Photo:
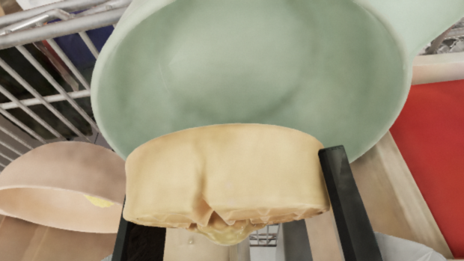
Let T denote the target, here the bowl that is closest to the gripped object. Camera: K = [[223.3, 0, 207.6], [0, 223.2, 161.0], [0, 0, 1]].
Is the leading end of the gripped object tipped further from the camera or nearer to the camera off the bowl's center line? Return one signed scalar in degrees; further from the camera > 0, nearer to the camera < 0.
-13.6
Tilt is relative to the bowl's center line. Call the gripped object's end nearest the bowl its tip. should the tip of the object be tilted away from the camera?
yes
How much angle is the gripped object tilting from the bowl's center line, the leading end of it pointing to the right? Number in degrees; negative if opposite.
-2.3
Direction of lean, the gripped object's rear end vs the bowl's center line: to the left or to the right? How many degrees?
right, 2.3 deg
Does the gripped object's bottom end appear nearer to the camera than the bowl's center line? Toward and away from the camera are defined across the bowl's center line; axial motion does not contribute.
yes
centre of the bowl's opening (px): [237, 139]
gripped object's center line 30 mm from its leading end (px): [227, 241]
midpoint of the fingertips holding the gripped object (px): [222, 165]
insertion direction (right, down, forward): [0.02, -0.85, 0.53]
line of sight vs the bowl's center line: 52.9 deg
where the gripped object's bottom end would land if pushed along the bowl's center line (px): [222, 138]
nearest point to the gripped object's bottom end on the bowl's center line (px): [238, 164]
